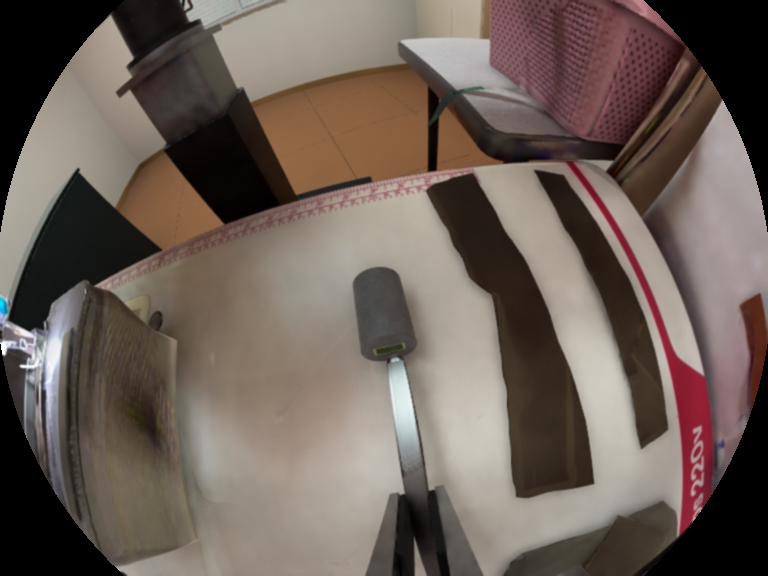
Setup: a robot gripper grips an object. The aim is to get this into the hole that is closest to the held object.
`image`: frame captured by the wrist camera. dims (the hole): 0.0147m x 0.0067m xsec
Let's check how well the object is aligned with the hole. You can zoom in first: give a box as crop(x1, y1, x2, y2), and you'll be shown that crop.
crop(340, 310, 460, 430)
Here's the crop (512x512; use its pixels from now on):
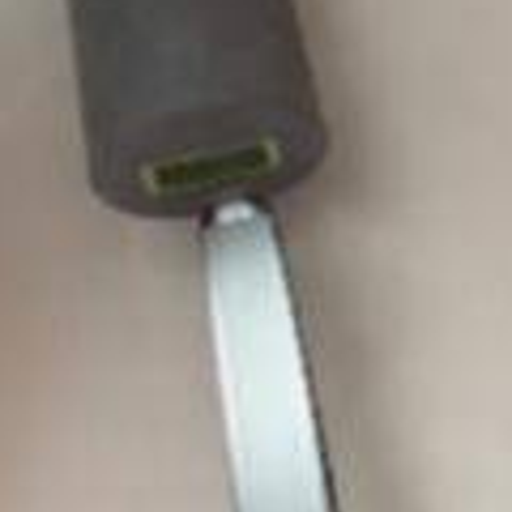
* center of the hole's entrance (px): [211, 167]
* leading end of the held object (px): [230, 189]
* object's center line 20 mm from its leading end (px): [258, 341]
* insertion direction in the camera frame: [-0.16, -0.76, 0.63]
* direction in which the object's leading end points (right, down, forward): [-0.14, -0.76, 0.64]
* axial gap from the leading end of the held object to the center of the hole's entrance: 2.6 mm
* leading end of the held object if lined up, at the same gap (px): [214, 186]
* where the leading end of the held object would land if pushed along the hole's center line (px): [226, 171]
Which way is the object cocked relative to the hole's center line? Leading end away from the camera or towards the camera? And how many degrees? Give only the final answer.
0°
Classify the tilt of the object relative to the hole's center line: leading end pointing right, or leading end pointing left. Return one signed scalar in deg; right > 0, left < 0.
1
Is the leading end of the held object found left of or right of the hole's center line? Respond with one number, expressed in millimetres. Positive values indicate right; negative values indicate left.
1.8
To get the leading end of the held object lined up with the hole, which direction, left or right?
left
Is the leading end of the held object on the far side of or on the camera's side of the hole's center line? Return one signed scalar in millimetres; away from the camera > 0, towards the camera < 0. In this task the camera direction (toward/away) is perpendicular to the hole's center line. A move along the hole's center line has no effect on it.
1.8
